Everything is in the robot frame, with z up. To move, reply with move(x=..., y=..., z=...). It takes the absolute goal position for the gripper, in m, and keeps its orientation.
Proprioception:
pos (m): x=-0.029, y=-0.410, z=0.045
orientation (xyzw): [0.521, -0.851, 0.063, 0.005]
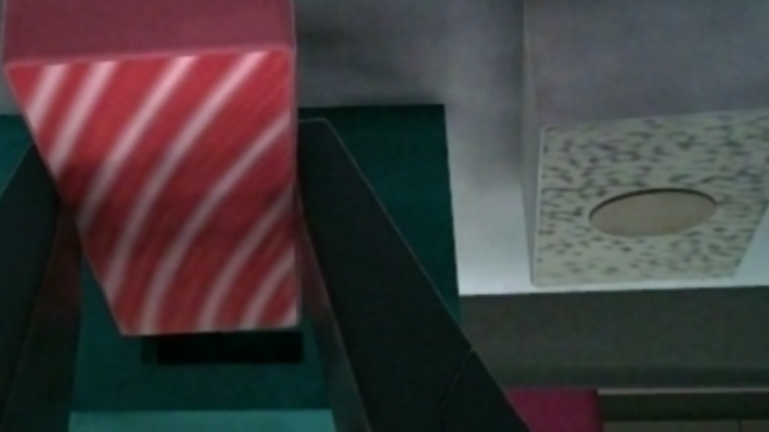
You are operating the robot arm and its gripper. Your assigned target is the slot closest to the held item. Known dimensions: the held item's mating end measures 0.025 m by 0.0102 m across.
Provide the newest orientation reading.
[0.521, -0.851, 0.063, 0.005]
